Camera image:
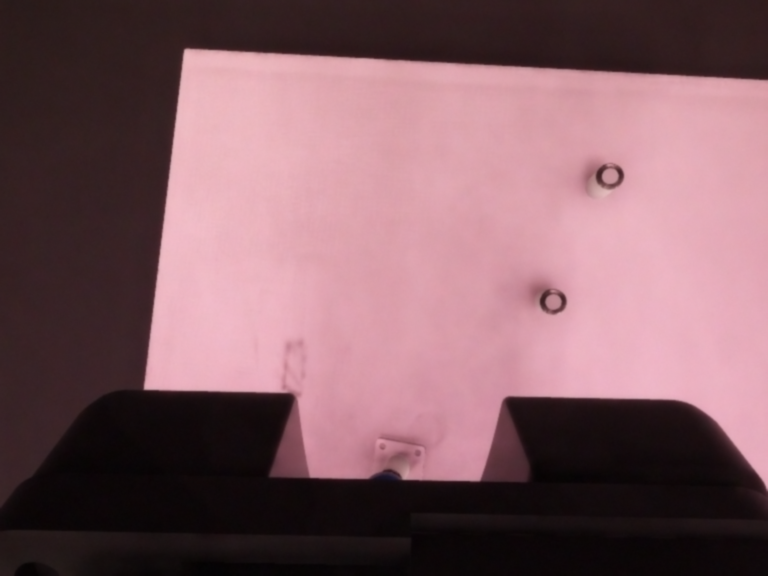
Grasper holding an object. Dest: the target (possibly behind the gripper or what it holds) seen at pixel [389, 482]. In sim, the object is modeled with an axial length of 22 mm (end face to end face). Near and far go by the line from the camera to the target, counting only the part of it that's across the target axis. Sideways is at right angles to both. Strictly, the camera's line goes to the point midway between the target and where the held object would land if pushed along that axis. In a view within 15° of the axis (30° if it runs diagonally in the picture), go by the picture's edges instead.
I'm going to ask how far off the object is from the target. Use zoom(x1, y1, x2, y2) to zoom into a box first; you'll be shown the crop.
zoom(340, 450, 440, 550)
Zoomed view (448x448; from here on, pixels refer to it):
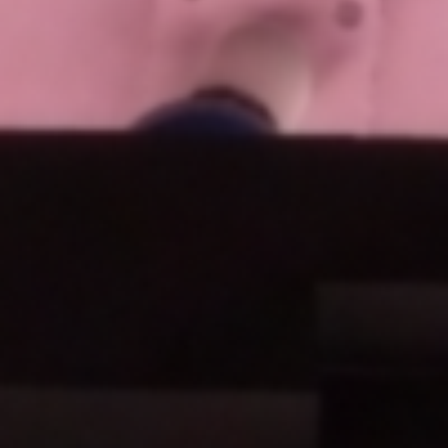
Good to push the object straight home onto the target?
Not yet. Tilt the object's tail end 8° left and 8° farther from the camera, pivoting on its leading end. Then guide it straight on.
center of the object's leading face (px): x=200, y=203
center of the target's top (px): x=223, y=147
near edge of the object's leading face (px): x=246, y=105
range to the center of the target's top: 18.2 cm
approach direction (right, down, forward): [0.19, 0.00, 0.98]
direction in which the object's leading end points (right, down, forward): [0.00, 0.06, 1.00]
